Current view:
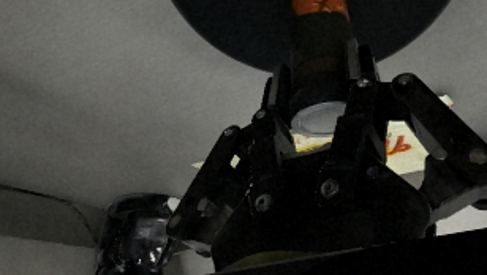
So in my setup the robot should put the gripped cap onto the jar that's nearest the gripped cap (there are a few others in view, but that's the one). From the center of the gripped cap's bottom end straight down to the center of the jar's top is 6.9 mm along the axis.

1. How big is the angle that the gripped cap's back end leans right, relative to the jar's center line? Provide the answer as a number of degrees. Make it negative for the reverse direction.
2
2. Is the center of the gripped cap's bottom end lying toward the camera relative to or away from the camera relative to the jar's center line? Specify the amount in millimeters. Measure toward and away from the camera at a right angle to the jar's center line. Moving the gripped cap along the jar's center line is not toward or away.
toward, 1.9 mm
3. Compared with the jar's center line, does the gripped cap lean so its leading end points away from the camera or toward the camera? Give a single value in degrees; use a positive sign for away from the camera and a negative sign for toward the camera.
-5
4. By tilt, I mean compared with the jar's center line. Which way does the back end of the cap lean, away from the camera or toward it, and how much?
Away from the camera, 5 degrees.
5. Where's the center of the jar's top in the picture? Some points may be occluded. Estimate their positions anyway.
[327, 93]
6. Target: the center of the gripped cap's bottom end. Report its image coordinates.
[325, 101]
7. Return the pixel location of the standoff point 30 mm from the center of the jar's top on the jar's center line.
[332, 139]
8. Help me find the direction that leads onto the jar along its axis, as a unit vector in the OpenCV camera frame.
[-0.07, -0.83, 0.56]
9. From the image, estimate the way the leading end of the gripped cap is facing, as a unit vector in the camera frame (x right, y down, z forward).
[-0.12, -0.87, 0.48]
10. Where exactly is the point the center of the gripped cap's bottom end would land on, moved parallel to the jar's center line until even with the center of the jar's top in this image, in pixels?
[324, 91]
